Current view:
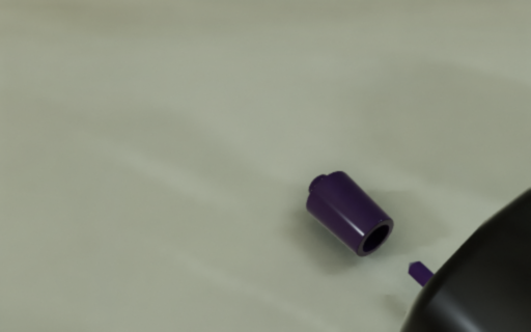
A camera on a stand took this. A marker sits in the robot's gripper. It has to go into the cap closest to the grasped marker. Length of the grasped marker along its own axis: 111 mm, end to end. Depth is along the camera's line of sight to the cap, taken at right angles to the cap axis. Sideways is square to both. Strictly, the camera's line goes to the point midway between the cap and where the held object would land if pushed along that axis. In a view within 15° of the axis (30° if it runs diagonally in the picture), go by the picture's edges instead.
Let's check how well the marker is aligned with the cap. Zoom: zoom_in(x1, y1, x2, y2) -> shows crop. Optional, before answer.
zoom_in(340, 200, 450, 310)
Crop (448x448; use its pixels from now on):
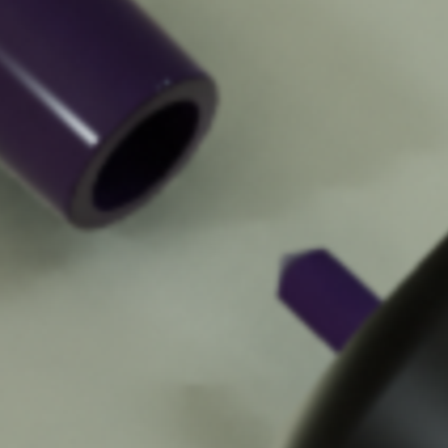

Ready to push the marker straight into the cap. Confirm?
Yes. It's lined up and straight, so guide it straight in.

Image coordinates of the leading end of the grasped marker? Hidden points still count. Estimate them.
(281, 254)

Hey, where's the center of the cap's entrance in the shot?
(146, 155)

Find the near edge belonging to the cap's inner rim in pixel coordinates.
(124, 136)

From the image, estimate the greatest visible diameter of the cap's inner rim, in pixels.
145

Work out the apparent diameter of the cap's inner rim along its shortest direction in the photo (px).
55

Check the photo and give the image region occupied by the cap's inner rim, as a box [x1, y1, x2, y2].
[91, 99, 199, 211]

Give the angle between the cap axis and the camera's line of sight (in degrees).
68

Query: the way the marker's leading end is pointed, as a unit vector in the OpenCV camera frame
[-0.54, -0.56, 0.63]

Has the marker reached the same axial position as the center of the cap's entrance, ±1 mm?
no

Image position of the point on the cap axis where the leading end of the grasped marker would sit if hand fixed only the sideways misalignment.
(270, 271)

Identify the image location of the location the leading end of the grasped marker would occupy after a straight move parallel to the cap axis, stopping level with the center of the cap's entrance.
(155, 139)
